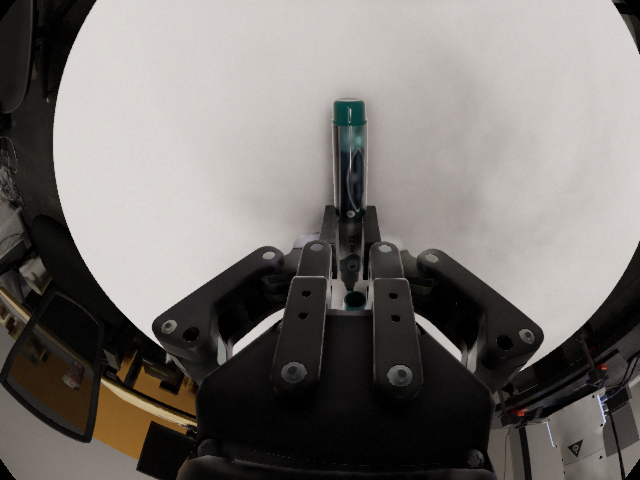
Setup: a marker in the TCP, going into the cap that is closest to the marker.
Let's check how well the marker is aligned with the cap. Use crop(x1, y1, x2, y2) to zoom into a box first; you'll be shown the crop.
crop(290, 250, 390, 350)
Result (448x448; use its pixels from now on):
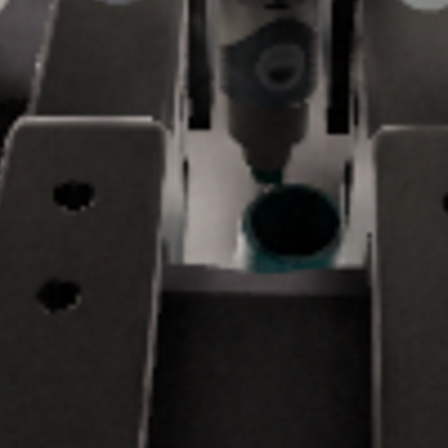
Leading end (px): [271, 179]
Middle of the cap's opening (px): [294, 221]
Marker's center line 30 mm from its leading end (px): [275, 33]
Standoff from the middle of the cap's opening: 7.6 mm
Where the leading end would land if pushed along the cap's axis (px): [270, 211]

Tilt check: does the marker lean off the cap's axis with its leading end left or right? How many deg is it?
Right, 1°

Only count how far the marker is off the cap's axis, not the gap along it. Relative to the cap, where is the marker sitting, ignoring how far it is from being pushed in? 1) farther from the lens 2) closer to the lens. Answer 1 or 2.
1
